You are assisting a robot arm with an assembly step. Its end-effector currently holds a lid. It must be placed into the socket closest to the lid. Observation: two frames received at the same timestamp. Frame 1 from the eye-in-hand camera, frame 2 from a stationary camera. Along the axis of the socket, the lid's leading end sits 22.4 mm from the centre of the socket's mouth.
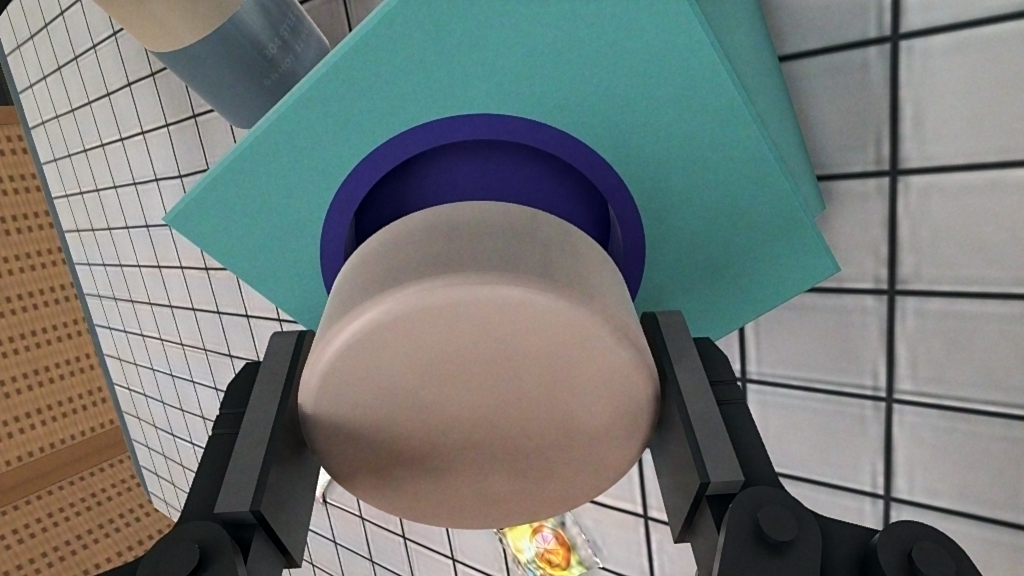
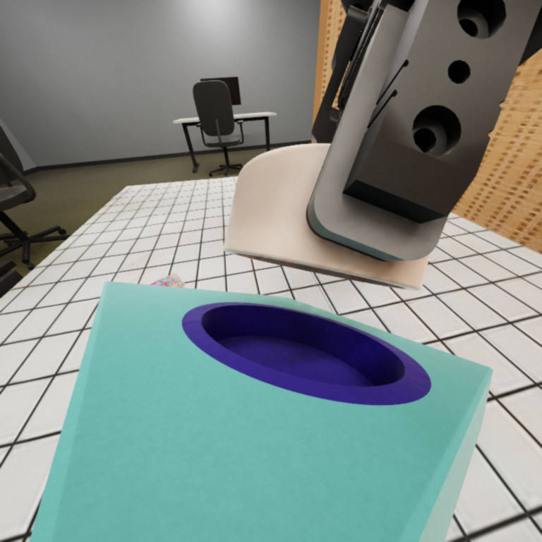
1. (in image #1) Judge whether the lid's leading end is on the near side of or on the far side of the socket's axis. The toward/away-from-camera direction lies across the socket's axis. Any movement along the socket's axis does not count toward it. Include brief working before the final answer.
Image #1: leading end at [481, 335], socket at [485, 273]
Image #2: leading end at [311, 270], socket at [296, 329]
Let g be the gap along the axis, d the offset away from image #1's camera, and s the offset to the right in image #1
s ≈ -1.3 mm
In image #1 it looks 13.1 mm out along the axis: 0.55 g + 0.84 d + 0.01 s = 13.1
In image #2 it looks 21.3 mm out along the axis: 0.96 g + 0.05 d + 0.26 s = 21.3
Solving: g = 22.5 mm, d = 0.9 mm
So: far side
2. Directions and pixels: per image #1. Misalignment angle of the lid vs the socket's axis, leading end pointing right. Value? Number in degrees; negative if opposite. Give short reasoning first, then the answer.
Leading end at [481, 335]
20 mm back along its center line: [482, 405]
If it were straight, that would be at [483, 404]
The difference has a component of 0.7 px left
At about 5.45 px/mm, that's 0.7 / 5.45 = 0.1 mm
Its rear end leans asin(0.1 / 20) = 0° that way
So: 0
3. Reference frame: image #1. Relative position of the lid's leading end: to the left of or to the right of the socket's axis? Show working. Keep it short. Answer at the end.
Leading end at [481, 335], socket at [485, 273]
Gap along the axis ≈ 22.4 mm
Pushed straight in, it lands at [480, 276]
Its miss has a component of 5.2 px left
Scale that way ≈ 4.12 px/mm
Offset = 5.2 / 4.12 = 1.3 mm
So: left
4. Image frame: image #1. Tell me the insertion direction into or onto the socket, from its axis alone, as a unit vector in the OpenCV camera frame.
[-0.06, -0.57, 0.82]
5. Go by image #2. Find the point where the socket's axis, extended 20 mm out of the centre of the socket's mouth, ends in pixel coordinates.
[307, 276]
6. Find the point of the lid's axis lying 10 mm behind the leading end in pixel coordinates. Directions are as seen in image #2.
[317, 243]
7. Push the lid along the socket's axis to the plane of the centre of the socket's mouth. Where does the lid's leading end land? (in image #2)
[299, 331]
